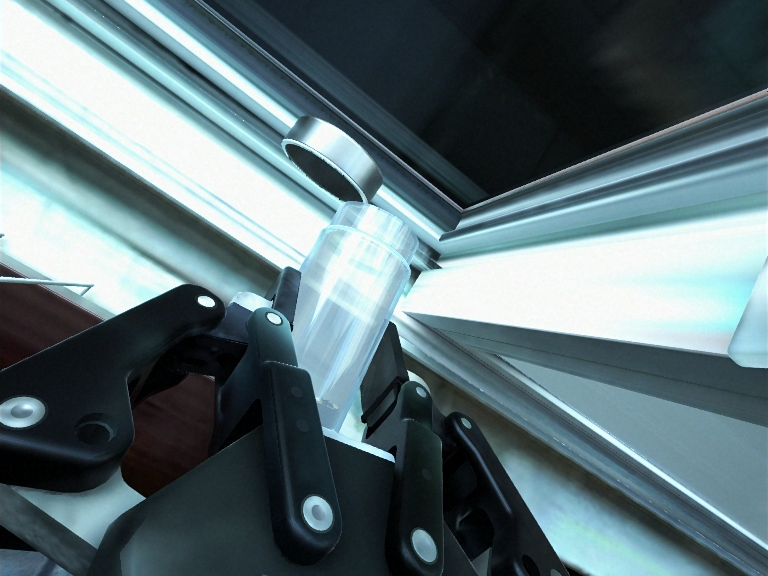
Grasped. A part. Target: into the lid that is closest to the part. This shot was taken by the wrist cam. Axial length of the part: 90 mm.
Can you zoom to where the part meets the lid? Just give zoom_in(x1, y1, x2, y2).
zoom_in(200, 100, 550, 450)
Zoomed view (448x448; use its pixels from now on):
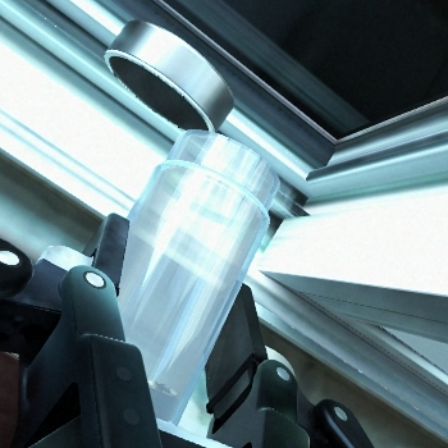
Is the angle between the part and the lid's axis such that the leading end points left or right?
Left
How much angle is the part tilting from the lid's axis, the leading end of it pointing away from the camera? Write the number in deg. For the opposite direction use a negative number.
+11
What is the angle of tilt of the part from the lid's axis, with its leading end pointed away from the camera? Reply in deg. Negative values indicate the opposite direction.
+11
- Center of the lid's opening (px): (159, 98)
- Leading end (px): (228, 163)
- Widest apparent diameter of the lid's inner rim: 124 px
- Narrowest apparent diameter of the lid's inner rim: 30 px
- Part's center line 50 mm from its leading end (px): (163, 295)
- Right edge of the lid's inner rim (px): (208, 133)
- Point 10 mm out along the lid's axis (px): (142, 121)
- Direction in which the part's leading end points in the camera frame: [0.41, -0.87, 0.27]
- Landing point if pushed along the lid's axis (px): (236, 151)
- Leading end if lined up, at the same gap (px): (150, 110)
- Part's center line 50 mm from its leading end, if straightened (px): (145, 286)
